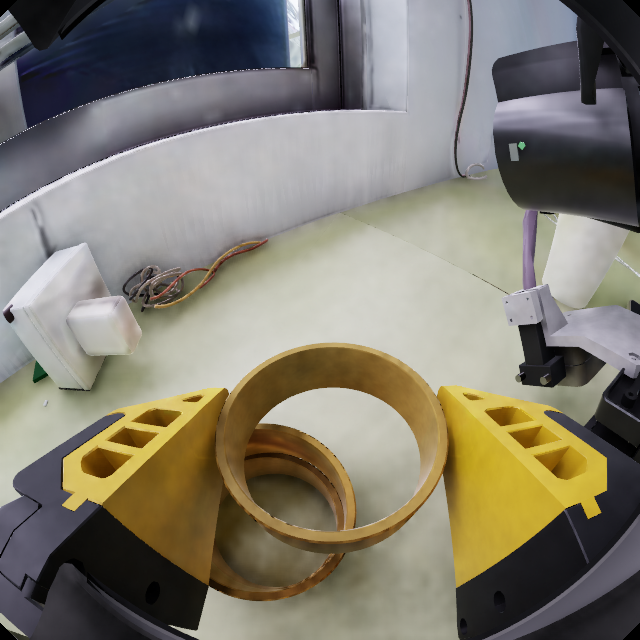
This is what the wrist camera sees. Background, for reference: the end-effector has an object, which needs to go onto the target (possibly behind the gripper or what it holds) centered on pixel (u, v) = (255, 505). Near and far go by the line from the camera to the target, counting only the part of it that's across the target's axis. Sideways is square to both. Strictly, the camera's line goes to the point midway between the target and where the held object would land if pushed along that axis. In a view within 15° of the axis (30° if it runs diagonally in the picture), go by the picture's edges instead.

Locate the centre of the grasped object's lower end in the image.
(332, 457)

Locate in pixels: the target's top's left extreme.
(166, 528)

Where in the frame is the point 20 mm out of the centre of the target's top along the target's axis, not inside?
(239, 490)

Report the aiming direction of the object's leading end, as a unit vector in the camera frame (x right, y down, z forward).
[0.04, 0.77, 0.64]

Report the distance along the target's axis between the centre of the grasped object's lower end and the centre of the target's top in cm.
0.45 cm

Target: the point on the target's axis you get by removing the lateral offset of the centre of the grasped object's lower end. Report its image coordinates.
(252, 502)

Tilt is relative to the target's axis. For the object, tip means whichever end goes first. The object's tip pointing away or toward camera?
toward

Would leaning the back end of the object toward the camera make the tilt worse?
No

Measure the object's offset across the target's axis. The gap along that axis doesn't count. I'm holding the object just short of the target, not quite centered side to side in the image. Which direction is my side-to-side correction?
Leftward.

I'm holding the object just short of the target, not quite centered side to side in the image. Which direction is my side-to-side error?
Rightward.

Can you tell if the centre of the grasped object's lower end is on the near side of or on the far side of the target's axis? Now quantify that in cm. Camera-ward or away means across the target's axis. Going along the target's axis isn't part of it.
0.60 cm to the far side

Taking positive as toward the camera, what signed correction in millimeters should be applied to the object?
+6.0 mm

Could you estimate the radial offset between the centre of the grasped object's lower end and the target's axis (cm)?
3.16
